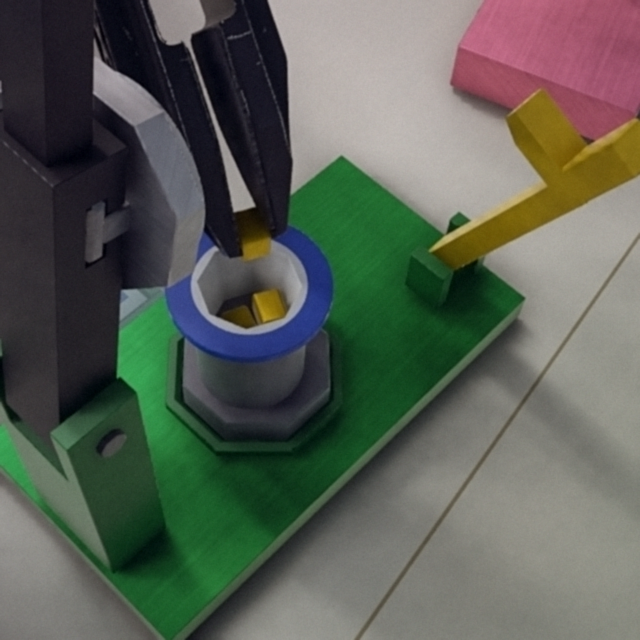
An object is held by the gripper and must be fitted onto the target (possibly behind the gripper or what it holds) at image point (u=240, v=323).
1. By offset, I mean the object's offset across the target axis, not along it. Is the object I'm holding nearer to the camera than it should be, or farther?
It's farther than it should be.
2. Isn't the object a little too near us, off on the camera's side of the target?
No
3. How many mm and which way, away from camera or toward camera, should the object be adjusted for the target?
4.8 mm toward the camera.
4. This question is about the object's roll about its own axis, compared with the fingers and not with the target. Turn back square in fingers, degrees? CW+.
-7°
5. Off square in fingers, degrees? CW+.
+7°
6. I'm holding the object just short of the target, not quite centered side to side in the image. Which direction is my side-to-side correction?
Leftward.
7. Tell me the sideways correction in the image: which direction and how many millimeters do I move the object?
Left, 3.1 mm
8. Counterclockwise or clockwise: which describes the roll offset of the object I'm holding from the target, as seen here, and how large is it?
Clockwise, 6°.
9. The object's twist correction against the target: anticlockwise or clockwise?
The twist correction is anticlockwise.
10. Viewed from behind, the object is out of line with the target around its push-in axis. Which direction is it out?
Clockwise
